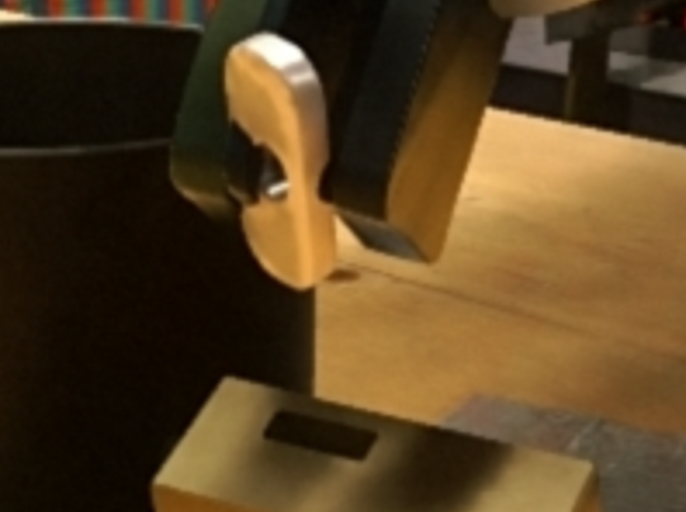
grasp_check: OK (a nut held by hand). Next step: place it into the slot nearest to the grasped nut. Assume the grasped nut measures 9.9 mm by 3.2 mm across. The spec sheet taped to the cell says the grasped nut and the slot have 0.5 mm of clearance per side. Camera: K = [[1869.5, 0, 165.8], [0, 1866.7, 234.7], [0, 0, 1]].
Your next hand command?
Roll the nut 25 degrees counterclockwise, as seen from its rear end. Then guide it straight in.
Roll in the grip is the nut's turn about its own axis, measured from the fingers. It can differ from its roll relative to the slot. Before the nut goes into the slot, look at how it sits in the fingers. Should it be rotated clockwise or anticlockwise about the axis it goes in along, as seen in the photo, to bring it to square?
It should be rotated anticlockwise.
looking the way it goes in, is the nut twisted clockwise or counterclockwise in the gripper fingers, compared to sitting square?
clockwise
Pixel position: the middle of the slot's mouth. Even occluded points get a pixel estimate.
(319, 435)
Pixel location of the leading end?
(293, 274)
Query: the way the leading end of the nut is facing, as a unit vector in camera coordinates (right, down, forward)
[0.12, 0.80, 0.59]
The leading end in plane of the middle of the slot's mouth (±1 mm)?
no
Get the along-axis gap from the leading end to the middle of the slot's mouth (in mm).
20.2 mm
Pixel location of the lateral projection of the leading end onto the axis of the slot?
(296, 272)
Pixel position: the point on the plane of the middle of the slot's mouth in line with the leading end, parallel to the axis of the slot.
(316, 437)
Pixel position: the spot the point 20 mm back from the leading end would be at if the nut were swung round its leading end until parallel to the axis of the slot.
(267, 88)
